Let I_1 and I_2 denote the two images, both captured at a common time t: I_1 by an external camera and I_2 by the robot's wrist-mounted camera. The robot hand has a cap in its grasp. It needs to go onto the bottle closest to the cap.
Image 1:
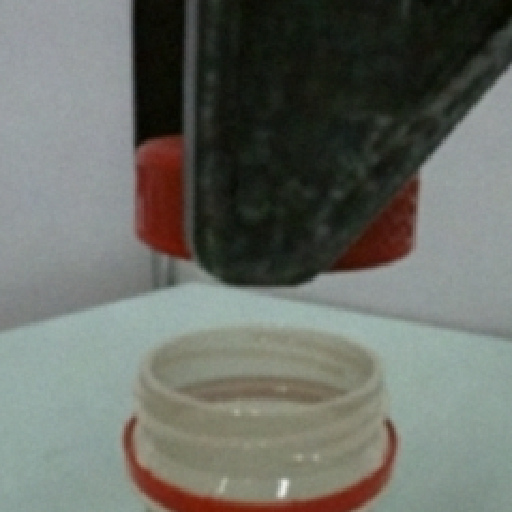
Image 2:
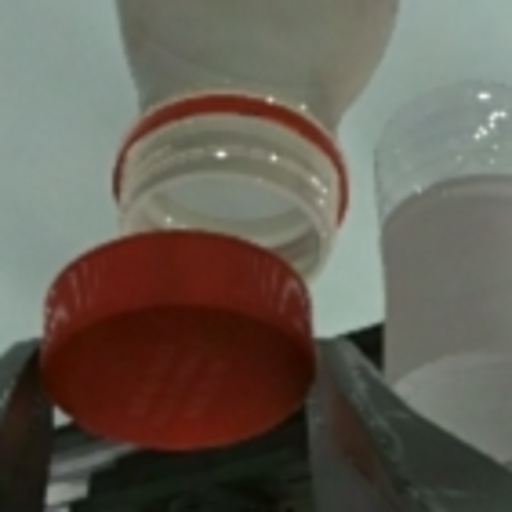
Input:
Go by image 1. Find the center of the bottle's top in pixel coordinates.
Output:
x=262, y=359

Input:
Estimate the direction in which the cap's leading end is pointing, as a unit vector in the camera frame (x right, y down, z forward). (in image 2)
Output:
[-0.03, -0.81, 0.59]

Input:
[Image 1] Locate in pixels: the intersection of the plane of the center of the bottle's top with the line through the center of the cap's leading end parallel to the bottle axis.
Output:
x=273, y=345

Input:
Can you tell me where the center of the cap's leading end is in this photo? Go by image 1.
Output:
x=275, y=229

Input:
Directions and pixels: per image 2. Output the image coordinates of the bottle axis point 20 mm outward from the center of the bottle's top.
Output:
x=212, y=348

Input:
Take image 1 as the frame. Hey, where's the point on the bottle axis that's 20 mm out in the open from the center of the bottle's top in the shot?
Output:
x=263, y=216

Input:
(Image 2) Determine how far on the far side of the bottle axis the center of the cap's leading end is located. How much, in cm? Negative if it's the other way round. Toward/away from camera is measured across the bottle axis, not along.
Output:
-0.31

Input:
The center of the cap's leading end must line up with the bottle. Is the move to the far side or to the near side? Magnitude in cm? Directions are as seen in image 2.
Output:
0.31 cm to the far side

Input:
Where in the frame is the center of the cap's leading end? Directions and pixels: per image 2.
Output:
x=177, y=318

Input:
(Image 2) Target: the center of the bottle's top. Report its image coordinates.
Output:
x=224, y=246

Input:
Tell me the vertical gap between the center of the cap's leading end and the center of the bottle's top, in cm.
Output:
1.75

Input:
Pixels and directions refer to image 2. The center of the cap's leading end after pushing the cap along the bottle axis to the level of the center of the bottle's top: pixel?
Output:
x=190, y=230

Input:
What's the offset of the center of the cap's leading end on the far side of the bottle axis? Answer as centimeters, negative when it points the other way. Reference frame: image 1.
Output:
0.63

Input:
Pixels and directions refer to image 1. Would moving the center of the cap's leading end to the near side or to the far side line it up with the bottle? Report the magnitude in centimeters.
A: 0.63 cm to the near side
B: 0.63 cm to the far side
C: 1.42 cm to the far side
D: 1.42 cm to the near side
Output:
A
